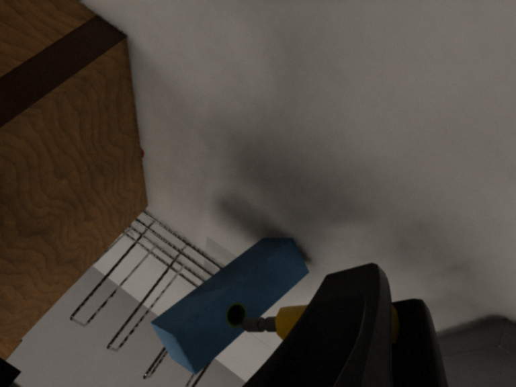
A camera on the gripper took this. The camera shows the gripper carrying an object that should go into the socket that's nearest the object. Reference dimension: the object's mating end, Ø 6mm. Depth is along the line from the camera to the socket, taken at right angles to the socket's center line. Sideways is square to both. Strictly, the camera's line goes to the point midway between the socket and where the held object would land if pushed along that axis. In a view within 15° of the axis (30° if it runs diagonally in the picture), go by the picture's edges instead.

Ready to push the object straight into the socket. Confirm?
No. Swing the object's rear end 11.7° down in the image, pivoting on its leading end. Move the object 3 mm up in the image and 6 mm away from the camera. Then push it straight in.
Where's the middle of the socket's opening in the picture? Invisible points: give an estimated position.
(236, 314)
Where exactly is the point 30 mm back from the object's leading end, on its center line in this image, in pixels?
(288, 323)
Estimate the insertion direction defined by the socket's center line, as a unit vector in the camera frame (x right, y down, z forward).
[-0.56, 0.10, 0.82]
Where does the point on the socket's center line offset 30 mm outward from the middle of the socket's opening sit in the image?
(272, 326)
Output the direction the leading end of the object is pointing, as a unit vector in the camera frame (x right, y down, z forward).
[-0.63, 0.27, 0.73]
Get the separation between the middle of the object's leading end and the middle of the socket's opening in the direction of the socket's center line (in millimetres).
16 mm
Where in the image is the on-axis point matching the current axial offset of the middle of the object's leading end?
(254, 320)
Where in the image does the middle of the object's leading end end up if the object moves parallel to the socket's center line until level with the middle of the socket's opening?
(224, 319)
